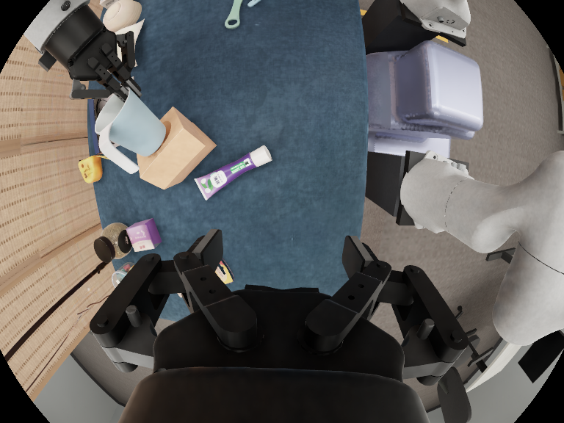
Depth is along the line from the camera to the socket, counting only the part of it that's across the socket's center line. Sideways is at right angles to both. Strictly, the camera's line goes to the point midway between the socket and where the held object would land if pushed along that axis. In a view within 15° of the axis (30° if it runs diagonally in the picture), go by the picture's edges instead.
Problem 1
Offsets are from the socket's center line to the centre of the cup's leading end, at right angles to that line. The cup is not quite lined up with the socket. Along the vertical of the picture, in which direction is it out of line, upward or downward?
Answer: Downward

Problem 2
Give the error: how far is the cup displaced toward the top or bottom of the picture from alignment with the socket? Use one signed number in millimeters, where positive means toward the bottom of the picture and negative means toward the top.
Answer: +8.4 mm

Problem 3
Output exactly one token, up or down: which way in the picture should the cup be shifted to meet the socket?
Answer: up

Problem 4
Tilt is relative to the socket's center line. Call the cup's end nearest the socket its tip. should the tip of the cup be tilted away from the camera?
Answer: no
